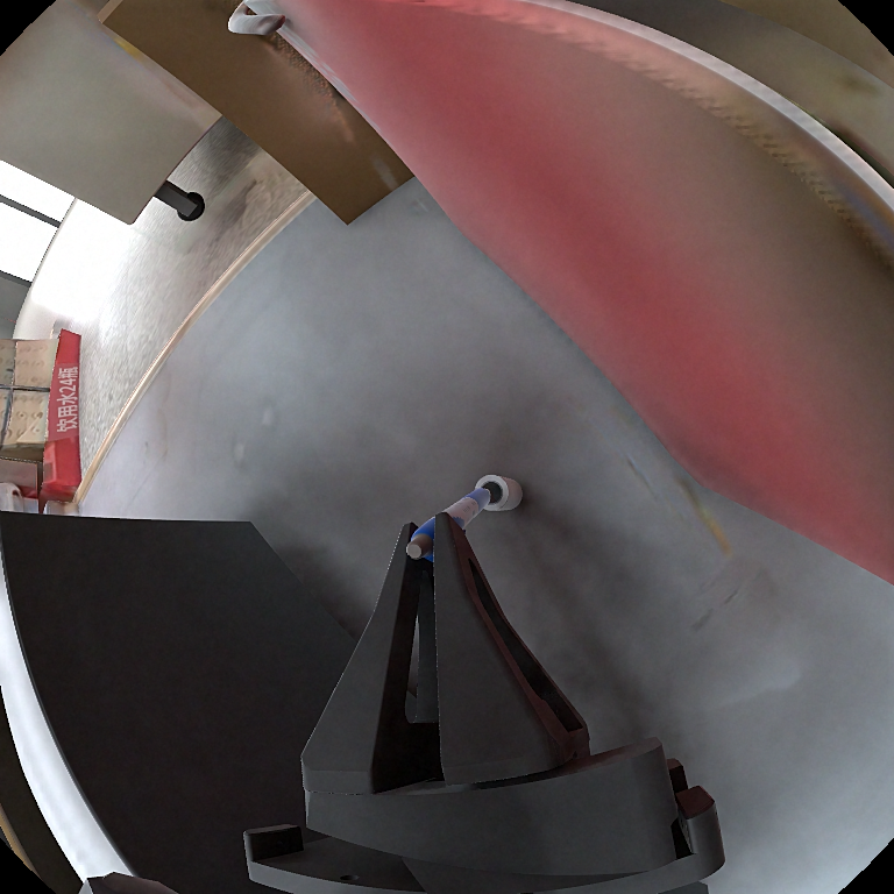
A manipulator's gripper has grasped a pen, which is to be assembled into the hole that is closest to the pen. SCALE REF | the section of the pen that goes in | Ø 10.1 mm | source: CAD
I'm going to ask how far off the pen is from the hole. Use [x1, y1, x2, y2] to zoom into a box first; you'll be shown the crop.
[430, 440, 550, 560]
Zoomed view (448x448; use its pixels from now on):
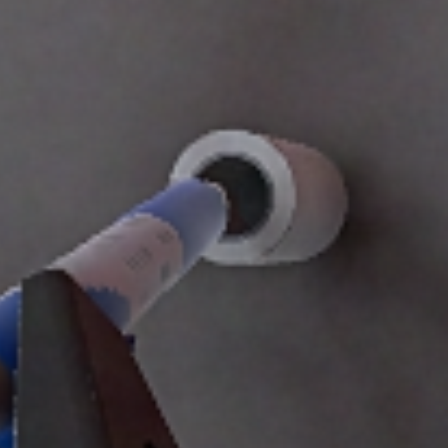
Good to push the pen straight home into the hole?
No. Swing the pen's tail end 7.4° toward the top of the picture and 9.7° away from the viewer, pivoting on its leading end. Move the pen 0.19 cm toward the viewer. Then push it straight in.
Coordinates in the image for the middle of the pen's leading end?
(212, 197)
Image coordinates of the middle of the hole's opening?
(230, 196)
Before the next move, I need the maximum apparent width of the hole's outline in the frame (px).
81
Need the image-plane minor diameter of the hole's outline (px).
76
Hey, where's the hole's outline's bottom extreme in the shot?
(226, 237)
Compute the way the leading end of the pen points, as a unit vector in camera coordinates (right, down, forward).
[0.23, -0.01, 0.97]
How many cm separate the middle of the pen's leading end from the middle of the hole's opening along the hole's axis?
Hard to tell from this far: probably 0.00 to 1.50 cm. A closer look would help.
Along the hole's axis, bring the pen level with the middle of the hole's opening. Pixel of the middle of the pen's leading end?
(218, 198)
